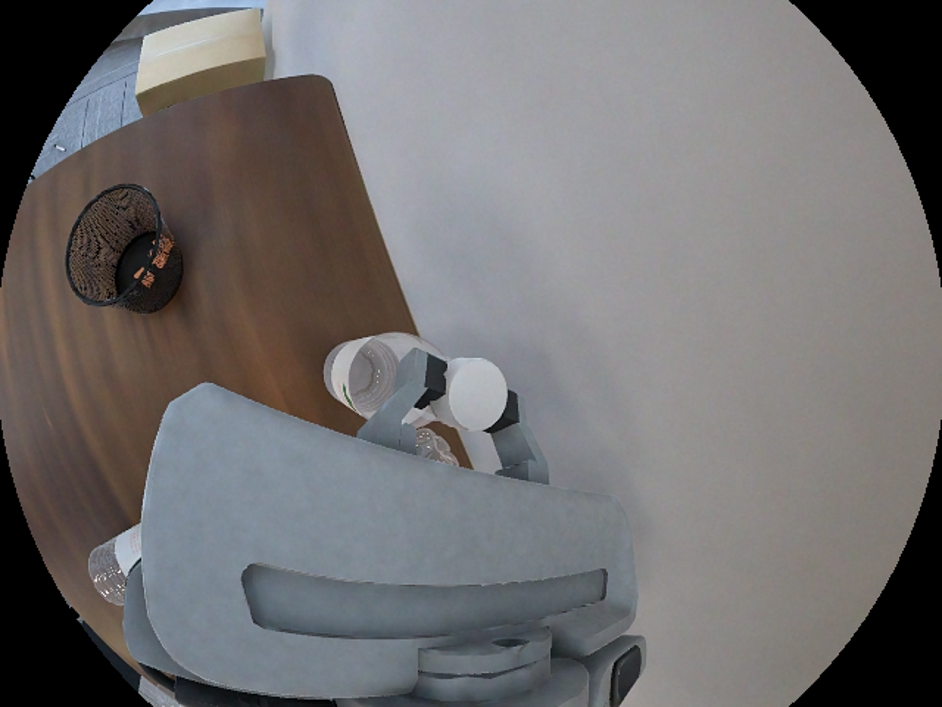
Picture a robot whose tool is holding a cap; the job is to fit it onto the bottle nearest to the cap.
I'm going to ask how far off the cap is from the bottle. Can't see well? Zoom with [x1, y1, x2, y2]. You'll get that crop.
[370, 350, 520, 500]
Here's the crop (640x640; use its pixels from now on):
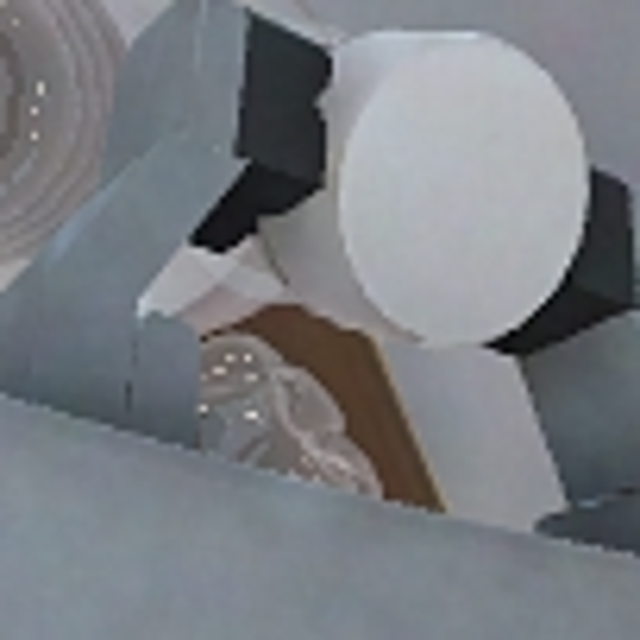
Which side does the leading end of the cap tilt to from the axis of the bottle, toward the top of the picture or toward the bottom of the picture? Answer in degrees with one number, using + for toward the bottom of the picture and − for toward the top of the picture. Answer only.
1
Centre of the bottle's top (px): x=296, y=162
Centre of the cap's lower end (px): x=374, y=180
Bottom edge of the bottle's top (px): x=272, y=304
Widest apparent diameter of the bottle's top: 283 px
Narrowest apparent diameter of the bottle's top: 247 px
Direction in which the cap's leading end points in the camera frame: [-0.55, 0.03, 0.84]
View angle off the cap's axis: 31 degrees
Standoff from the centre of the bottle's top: 16.5 mm
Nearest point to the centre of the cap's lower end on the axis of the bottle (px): x=369, y=175
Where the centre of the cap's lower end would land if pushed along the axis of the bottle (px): x=300, y=167
